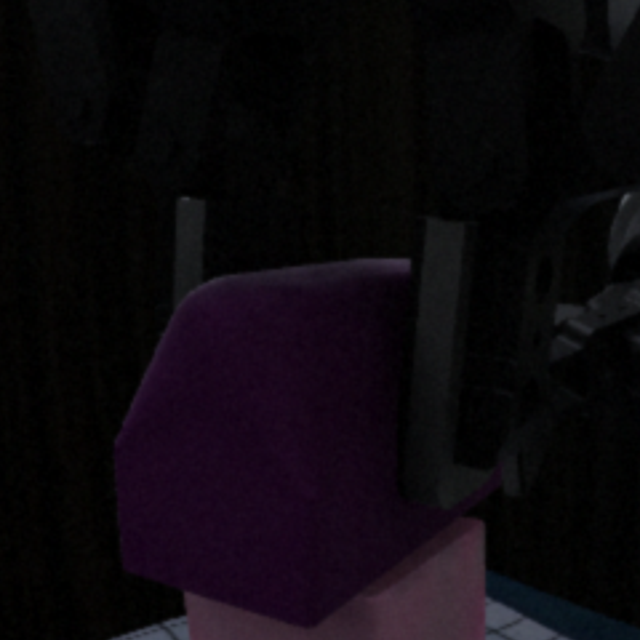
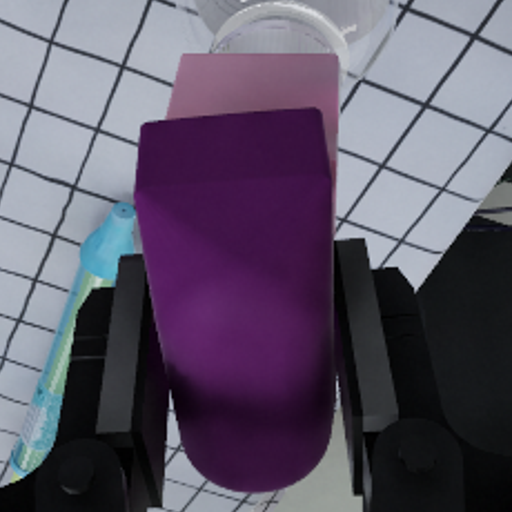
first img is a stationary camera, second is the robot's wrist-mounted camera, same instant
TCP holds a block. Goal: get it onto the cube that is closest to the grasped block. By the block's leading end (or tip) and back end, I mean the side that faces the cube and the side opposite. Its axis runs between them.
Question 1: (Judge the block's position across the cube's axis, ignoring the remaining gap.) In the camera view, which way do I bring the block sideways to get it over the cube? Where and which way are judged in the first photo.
To the right
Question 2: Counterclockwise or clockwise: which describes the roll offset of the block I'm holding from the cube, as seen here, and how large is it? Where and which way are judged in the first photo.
Counterclockwise, 2°.
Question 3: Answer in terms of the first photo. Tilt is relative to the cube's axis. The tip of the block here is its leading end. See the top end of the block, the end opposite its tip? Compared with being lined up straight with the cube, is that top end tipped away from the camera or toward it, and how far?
Toward the camera, 4 degrees.
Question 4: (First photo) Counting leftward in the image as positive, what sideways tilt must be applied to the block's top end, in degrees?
4°
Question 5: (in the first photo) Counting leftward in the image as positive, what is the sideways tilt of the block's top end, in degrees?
-4°
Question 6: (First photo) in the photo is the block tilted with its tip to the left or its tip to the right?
left
